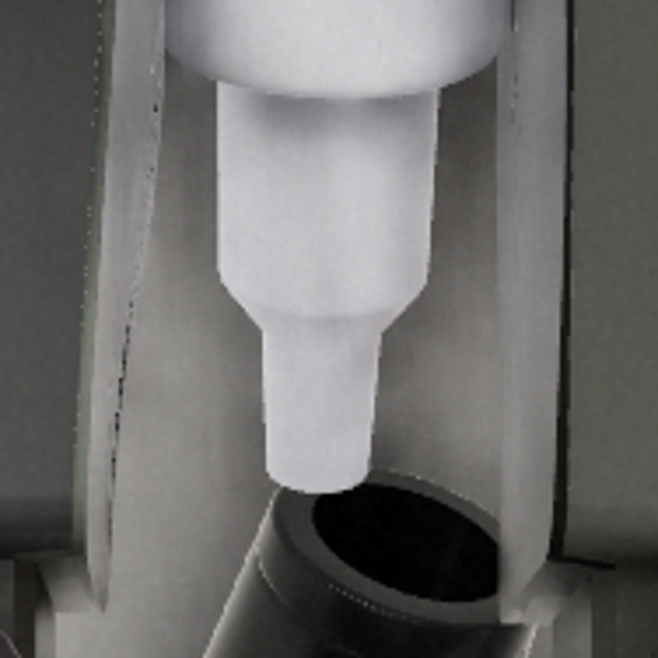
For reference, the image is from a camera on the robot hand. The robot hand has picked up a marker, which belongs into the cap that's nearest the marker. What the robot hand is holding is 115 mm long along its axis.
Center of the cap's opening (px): x=410, y=541
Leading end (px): x=316, y=485
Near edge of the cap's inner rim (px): x=395, y=590
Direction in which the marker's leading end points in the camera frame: [-0.02, 0.94, 0.33]
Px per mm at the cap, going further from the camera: 9.0
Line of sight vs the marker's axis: 60.8 degrees
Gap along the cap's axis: 0.3 cm
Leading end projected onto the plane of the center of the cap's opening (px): x=298, y=537
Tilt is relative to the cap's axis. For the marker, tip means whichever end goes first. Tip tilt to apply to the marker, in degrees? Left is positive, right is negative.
+15.2°
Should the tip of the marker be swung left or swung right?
It should be swung left.
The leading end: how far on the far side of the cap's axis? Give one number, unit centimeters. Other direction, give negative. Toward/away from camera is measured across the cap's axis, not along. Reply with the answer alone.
-0.4
